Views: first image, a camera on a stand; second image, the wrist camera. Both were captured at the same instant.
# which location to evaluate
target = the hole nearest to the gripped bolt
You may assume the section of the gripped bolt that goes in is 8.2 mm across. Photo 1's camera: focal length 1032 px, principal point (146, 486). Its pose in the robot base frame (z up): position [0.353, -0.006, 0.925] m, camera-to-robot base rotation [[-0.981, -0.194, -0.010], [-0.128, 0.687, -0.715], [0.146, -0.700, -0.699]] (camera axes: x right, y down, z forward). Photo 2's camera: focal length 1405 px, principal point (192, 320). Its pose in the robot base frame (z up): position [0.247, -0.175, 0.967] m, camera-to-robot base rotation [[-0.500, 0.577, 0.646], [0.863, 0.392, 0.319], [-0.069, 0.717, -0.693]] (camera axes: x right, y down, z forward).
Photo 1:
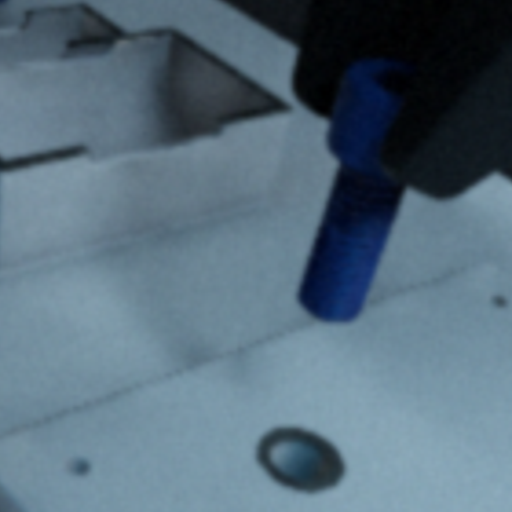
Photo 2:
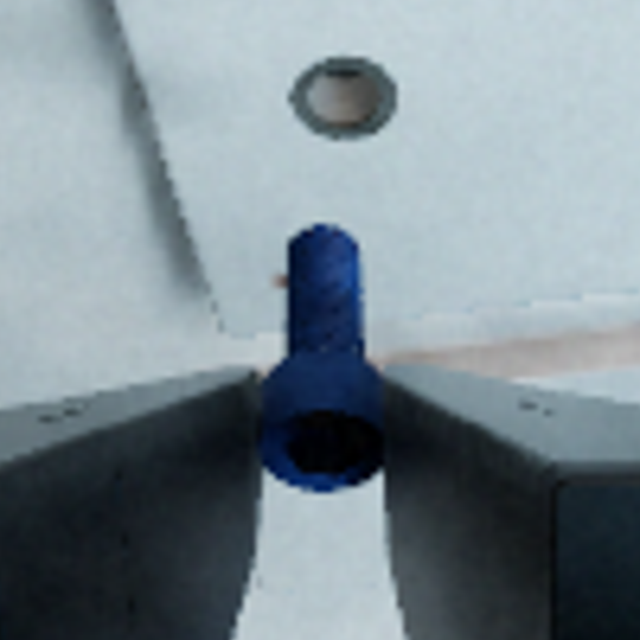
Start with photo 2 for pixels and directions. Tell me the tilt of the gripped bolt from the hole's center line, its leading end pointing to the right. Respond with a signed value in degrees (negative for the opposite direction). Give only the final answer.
0
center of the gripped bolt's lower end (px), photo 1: (328, 305)
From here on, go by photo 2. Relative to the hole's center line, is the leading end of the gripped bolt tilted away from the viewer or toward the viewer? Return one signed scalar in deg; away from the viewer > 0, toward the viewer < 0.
1
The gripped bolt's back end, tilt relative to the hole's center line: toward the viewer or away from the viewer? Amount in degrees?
toward, 1°
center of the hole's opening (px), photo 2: (344, 98)
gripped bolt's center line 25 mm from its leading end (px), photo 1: (392, 114)
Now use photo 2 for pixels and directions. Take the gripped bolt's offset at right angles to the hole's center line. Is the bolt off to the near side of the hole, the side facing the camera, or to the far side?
far
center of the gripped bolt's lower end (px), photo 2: (323, 251)
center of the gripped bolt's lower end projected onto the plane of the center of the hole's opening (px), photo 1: (280, 450)
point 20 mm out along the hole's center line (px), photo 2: (345, 208)
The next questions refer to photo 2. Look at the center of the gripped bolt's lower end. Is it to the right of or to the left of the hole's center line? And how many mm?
left, 2 mm
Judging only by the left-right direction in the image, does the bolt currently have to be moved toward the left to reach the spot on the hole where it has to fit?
No
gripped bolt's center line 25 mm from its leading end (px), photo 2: (323, 426)
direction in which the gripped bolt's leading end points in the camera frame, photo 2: [0.07, -0.71, 0.70]
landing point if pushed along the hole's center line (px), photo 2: (324, 111)
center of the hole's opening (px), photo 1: (300, 458)
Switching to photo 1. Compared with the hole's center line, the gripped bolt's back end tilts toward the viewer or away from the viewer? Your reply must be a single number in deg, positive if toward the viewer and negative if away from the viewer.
0
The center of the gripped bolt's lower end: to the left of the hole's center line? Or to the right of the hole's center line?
left
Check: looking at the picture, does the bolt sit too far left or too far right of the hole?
Too far left
